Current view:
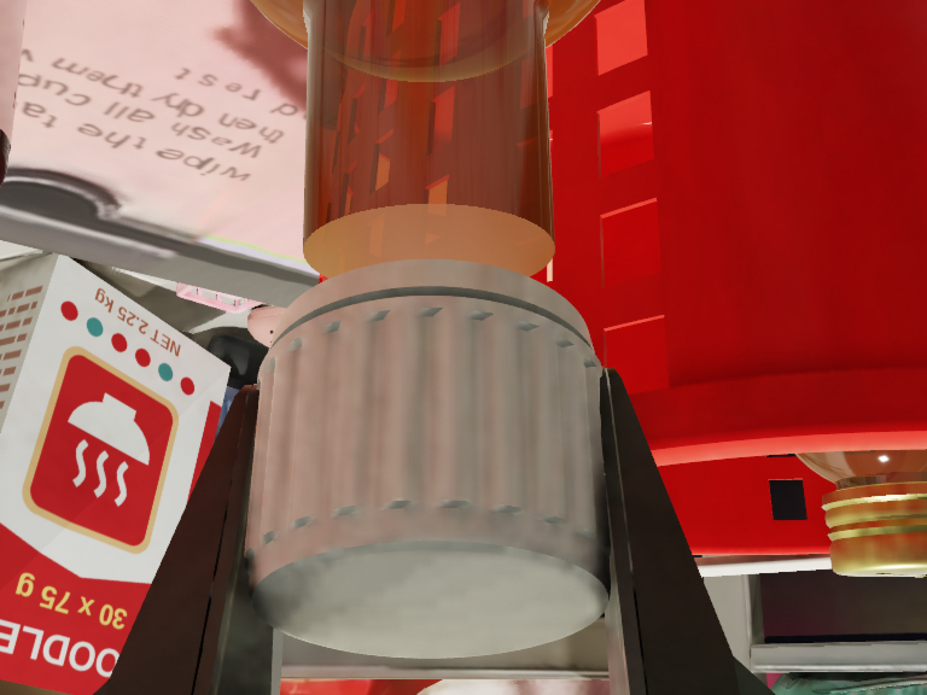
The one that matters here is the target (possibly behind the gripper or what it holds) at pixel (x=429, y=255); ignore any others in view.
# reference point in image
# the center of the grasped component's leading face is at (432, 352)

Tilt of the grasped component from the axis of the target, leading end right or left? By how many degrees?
1° right
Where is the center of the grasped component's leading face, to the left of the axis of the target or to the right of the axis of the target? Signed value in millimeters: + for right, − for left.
0
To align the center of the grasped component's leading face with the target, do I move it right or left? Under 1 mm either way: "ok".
ok
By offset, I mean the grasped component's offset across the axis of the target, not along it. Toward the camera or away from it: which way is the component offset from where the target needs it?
Away
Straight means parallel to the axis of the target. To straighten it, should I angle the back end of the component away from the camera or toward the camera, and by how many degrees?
Away from the camera, 17 degrees
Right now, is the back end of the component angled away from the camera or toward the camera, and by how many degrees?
Toward the camera, 17 degrees
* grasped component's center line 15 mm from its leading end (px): (431, 494)
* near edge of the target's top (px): (428, 202)
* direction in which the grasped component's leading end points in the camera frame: [-0.01, -0.84, 0.54]
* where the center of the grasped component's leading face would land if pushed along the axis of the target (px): (431, 269)
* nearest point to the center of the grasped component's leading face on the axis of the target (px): (430, 341)
